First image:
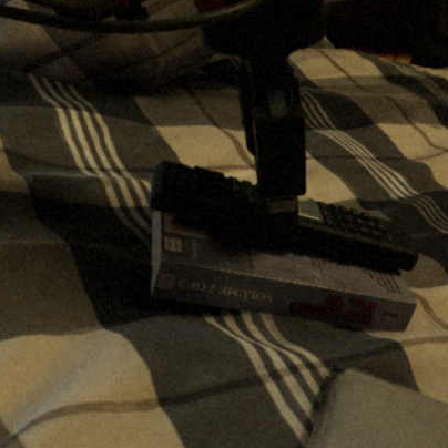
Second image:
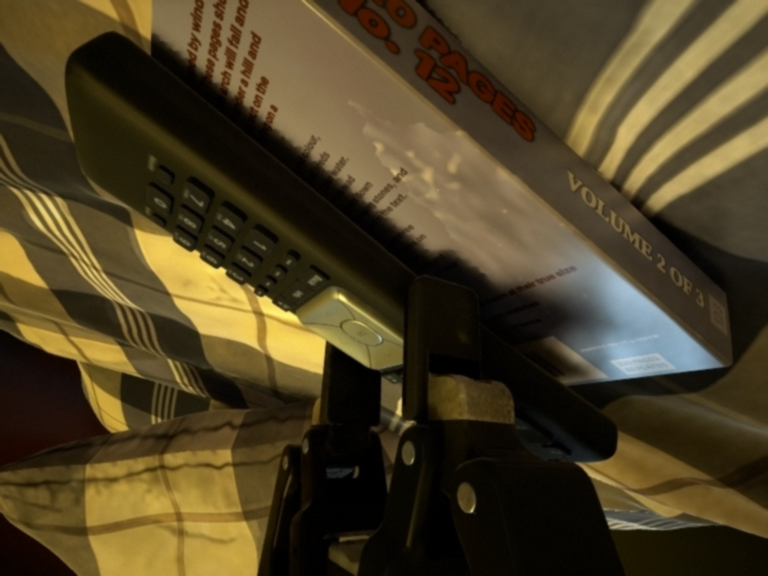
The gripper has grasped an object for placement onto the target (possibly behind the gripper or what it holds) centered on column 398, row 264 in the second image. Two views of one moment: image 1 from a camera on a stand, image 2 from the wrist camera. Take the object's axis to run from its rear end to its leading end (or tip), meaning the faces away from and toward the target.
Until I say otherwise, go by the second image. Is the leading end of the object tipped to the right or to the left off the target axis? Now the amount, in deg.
2 deg right

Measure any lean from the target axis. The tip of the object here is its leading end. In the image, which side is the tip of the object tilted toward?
Right

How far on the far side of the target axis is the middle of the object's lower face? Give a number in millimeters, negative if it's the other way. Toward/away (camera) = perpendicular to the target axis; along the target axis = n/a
7

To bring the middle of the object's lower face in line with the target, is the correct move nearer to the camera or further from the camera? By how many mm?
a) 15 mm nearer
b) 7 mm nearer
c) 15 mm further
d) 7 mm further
b

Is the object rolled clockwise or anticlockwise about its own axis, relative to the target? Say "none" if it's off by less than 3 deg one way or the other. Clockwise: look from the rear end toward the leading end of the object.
none

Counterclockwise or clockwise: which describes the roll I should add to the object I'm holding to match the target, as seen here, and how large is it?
Counterclockwise, 2°.

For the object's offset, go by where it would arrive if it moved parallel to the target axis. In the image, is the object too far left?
Yes

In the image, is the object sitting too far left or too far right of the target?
Left

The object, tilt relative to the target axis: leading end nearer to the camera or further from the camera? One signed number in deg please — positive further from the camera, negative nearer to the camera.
1
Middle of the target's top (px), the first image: [285, 241]
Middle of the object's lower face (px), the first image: [284, 230]
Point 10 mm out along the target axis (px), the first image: [289, 229]
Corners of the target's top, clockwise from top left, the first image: [159, 182], [375, 228], [418, 303], [160, 260]
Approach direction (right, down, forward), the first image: [-0.33, 0.86, 0.38]
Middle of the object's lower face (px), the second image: [384, 284]
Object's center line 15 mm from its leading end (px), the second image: [367, 320]
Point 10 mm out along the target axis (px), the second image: [387, 288]
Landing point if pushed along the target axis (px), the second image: [389, 273]
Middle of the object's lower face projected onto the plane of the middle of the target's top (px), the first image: [282, 236]

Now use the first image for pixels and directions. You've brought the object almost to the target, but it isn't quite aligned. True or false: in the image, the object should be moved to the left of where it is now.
False

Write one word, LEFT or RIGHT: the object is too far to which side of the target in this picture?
LEFT

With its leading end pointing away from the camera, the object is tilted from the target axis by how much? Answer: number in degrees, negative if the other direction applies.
0
